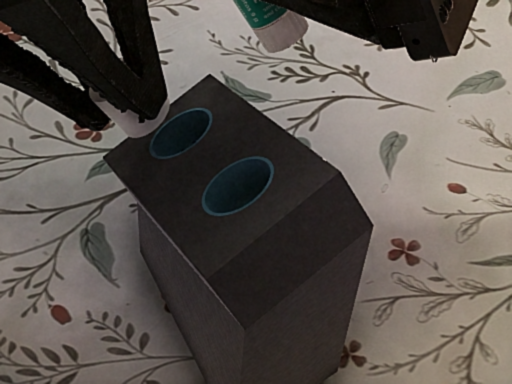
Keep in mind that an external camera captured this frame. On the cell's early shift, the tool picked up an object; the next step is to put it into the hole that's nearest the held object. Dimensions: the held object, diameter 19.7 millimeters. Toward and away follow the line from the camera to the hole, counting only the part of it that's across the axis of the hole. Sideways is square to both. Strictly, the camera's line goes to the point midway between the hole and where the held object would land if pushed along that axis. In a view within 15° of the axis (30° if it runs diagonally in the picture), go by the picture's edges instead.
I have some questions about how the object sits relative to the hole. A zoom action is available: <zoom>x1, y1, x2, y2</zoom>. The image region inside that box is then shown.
<zoom>40, 40, 200, 200</zoom>
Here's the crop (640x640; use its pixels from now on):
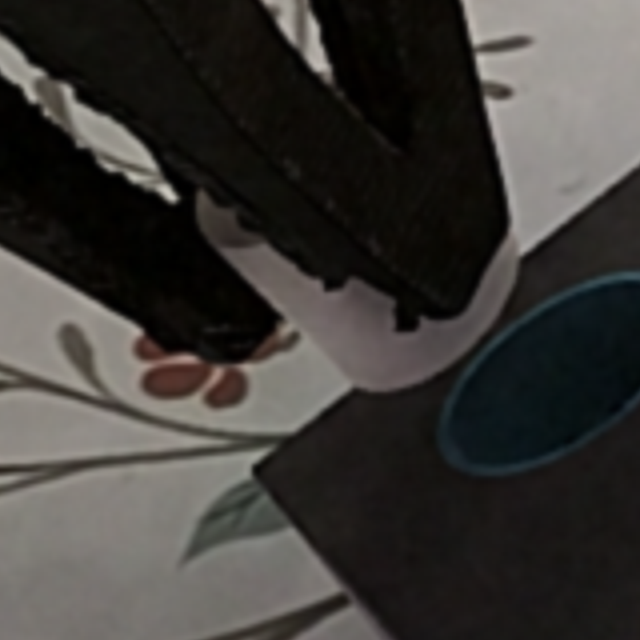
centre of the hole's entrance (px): (562,371)
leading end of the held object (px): (426,301)
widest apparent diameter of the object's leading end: 224 px
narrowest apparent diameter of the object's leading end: 126 px
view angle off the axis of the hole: 61.5°
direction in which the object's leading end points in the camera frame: [0.51, 0.55, 0.66]
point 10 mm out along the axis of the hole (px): (503,289)
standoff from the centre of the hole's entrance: 10 mm
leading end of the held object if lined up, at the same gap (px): (503,288)
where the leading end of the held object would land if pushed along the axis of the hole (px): (486,383)
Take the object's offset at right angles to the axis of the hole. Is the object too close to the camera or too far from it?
Too far
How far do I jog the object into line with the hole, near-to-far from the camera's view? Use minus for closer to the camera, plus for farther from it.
-6 mm
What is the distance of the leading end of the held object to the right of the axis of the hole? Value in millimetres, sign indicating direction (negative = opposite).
-6
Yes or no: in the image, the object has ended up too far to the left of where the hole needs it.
Yes
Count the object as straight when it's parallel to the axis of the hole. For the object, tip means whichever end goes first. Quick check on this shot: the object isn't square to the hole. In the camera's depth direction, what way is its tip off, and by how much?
Away from the camera, 7.6°
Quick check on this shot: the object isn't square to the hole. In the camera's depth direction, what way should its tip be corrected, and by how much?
Toward the camera, 7.6°
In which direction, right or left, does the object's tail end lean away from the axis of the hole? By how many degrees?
left, 6.4°
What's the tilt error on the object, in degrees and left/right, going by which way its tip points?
6.4° right
